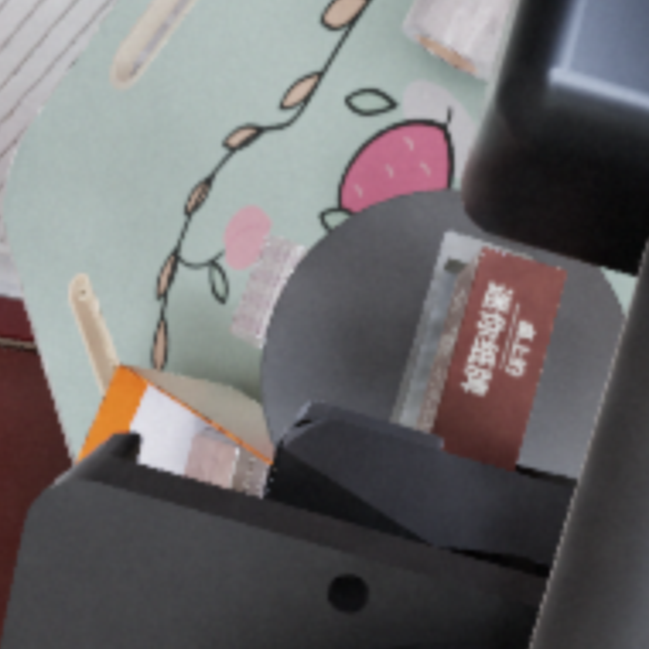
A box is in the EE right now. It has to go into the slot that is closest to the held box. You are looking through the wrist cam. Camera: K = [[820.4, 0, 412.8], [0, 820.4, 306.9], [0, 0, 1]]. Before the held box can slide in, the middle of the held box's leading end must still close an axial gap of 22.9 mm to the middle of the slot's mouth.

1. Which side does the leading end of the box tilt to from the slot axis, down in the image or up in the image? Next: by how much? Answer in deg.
up, 1.2 degrees

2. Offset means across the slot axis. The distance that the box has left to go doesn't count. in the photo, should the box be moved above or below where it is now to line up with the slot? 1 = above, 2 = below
1

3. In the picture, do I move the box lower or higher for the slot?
Move it higher in the picture.

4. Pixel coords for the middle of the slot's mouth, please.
x=453, y=374

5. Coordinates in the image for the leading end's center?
x=461, y=397

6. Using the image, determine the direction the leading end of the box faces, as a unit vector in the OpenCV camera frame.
[-0.07, 0.10, 0.99]

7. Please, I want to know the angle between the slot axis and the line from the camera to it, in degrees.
9.0 degrees

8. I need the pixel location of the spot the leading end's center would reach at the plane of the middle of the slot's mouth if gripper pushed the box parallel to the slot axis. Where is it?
x=448, y=398

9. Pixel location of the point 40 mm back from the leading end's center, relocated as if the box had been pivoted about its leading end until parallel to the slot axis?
x=492, y=394
